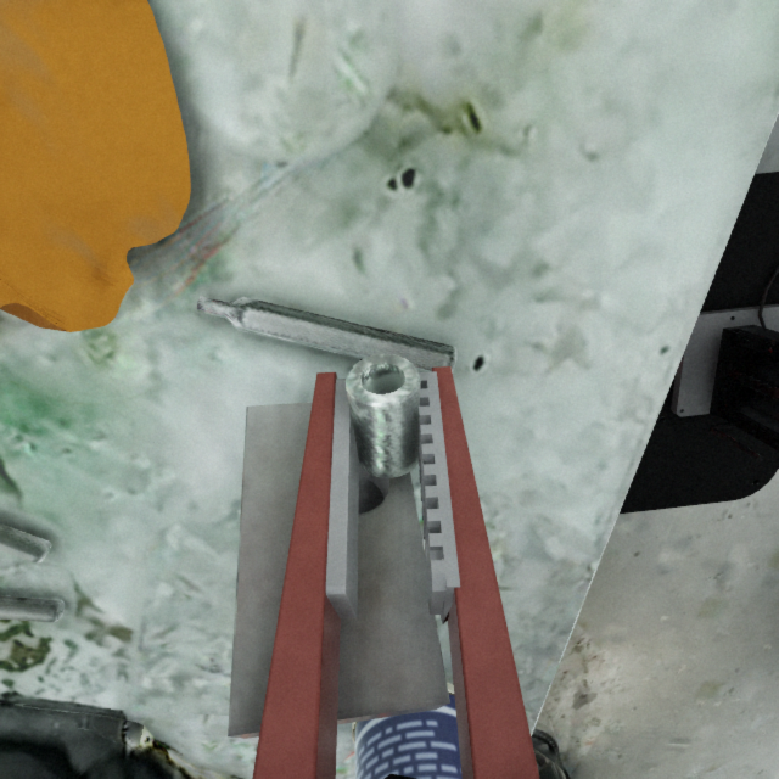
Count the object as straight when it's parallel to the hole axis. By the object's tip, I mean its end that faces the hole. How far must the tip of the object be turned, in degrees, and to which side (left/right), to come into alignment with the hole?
7 degrees, left
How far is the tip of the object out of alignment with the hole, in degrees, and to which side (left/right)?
7 degrees, right
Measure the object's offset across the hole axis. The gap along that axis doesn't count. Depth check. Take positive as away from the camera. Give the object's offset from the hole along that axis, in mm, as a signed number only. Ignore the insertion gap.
+1.1
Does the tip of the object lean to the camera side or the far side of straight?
It leans to the camera side, by 4°.
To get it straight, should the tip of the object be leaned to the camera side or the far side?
Lean it 4° to the far side.
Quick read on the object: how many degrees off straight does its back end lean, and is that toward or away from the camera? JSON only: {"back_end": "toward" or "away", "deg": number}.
{"back_end": "away", "deg": 4}
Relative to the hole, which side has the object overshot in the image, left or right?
Right
